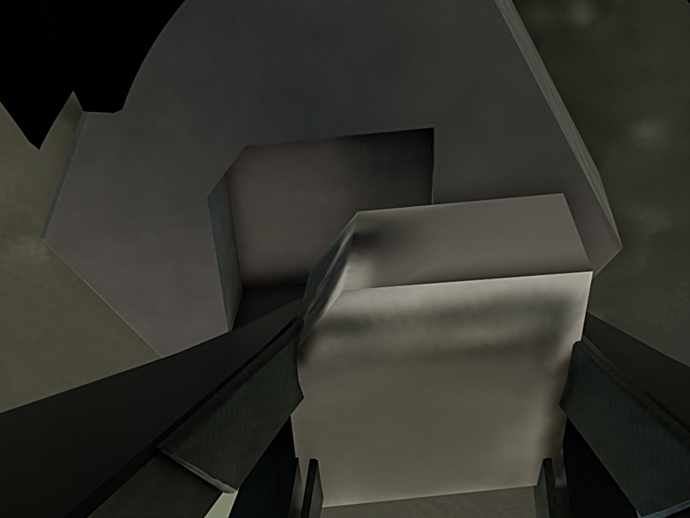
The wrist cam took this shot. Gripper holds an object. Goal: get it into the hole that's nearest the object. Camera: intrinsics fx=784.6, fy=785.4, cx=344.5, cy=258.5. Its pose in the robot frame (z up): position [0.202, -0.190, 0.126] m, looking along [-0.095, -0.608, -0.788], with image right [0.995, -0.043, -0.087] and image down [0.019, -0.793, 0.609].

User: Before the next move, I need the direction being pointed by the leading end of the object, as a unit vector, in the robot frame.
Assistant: [0.00, -0.16, -0.99]

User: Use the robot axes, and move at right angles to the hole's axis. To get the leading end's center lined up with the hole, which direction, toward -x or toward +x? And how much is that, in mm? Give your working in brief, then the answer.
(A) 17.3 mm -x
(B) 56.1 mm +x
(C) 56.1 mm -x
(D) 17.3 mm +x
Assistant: Move to the right ≈ -17.1 mm, along [0.99, -0.10, 0.00]
Move further from the camera ≈ 4.0 mm, along [-0.10, -0.99, 0.00]
x: -17.1 × 0.99 + 4.0 × -0.1 = -17.3 mm
Answer: A

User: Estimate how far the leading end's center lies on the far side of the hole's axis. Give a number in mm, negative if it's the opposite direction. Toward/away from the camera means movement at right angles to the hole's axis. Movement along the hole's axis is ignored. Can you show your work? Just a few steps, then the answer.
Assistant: Leading end at (427, 323), hole at (320, 244)
Gap along the axis ≈ 20.9 mm
Pushed straight in, it lands at (428, 235)
Its miss has a component of 20.0 px nearer to the camera
Scale that way ≈ 5.0 px/mm
Offset = 20.0 / 5.0 = 4.0 mm
Answer: -4.0

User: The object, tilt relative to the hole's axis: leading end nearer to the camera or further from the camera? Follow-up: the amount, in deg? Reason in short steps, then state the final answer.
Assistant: Leading end at (427, 323)
20 mm back along its center line: (427, 417)
If it were straight, that would be at (426, 437)
The difference has a component of 18.3 px nearer to the camera
At about 5.68 px/mm, that's 18.3 / 5.68 = 3.2 mm
Its tail end leans asin(3.2 / 20) = 9° that way, so its leading end points further from the camera
Answer: 9° further

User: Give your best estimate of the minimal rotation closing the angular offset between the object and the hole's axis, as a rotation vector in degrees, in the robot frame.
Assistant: [9, 0, 0]

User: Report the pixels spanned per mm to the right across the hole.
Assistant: 6.1

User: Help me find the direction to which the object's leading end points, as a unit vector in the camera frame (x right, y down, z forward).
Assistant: [0.09, -0.47, 0.88]

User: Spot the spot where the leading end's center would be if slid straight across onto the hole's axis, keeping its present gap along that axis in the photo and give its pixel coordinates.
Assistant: (303, 332)
